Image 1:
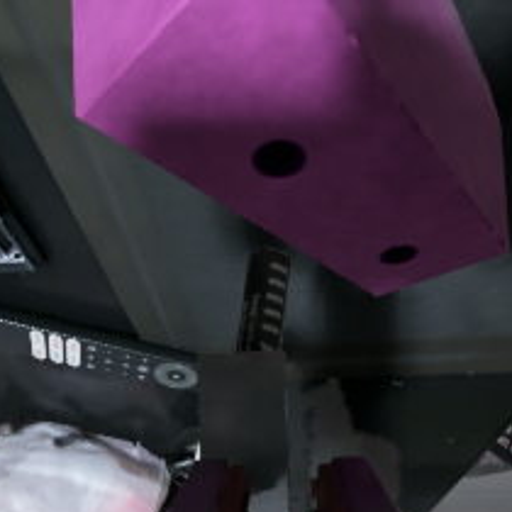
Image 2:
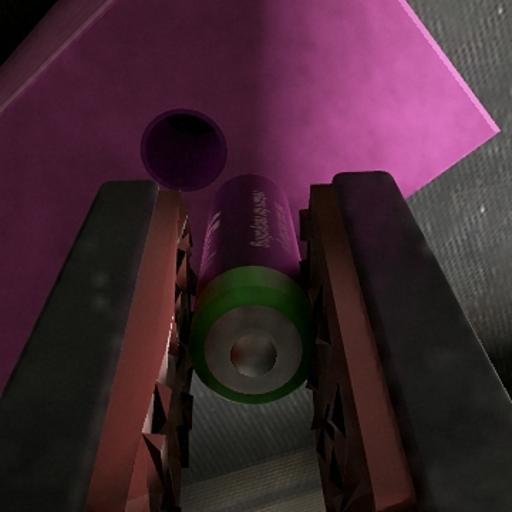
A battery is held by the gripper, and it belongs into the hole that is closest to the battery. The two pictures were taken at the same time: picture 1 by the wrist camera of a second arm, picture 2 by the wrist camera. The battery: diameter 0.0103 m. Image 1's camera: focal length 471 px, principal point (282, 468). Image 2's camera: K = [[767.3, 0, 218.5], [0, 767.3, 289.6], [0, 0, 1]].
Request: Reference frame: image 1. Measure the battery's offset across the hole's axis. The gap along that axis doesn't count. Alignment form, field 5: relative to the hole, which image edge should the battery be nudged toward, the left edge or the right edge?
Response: Right edge
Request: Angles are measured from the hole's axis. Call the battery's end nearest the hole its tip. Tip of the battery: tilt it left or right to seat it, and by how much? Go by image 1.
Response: Left by 10°
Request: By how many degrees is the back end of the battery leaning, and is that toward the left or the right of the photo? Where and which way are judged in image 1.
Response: 10°, toward the left.
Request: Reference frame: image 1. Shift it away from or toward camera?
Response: Away
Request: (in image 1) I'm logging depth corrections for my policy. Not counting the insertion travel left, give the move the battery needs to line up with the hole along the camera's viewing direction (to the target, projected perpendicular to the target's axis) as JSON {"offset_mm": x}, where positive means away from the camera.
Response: {"offset_mm": 11.5}
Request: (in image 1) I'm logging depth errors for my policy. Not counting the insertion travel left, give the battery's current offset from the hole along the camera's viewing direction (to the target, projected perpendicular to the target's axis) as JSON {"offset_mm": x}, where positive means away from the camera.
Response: {"offset_mm": -11.5}
